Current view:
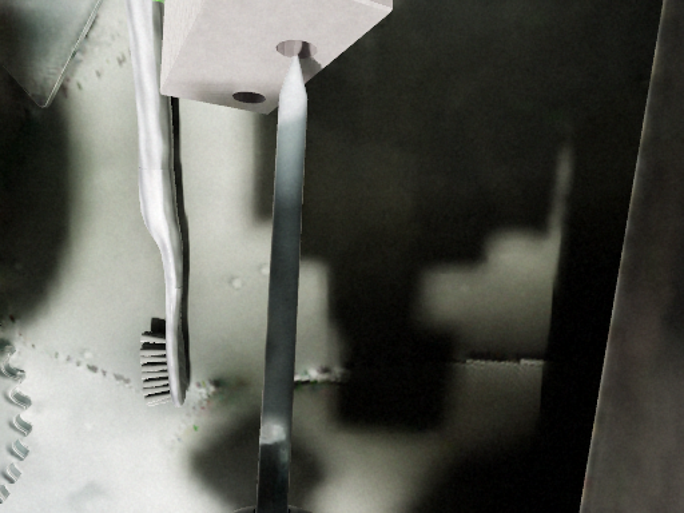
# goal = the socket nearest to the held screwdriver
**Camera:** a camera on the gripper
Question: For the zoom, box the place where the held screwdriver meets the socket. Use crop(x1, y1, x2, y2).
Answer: crop(200, 0, 420, 220)
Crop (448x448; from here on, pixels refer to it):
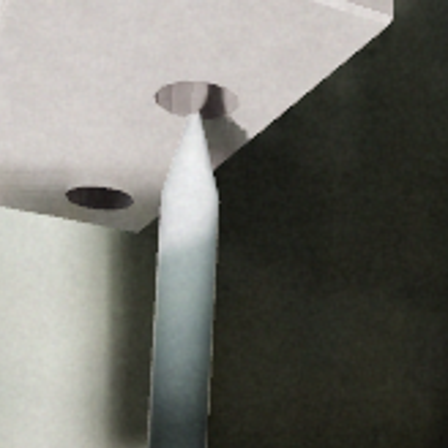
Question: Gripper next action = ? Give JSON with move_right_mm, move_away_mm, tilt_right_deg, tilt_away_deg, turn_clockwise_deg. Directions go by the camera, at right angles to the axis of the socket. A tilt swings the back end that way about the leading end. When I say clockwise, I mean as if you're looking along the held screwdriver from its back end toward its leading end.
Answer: {"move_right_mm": 0.2, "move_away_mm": 3.5, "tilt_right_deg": 0, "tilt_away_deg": 7, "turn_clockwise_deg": 0}
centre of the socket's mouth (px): (197, 100)
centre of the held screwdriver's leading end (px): (194, 116)
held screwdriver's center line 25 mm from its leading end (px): (182, 377)
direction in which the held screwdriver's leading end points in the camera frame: [0.03, -0.98, 0.18]
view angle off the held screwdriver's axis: 59°
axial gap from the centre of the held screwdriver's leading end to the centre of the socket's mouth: 3.1 mm
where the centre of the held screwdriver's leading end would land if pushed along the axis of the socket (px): (195, 83)
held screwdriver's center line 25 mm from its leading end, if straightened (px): (183, 385)
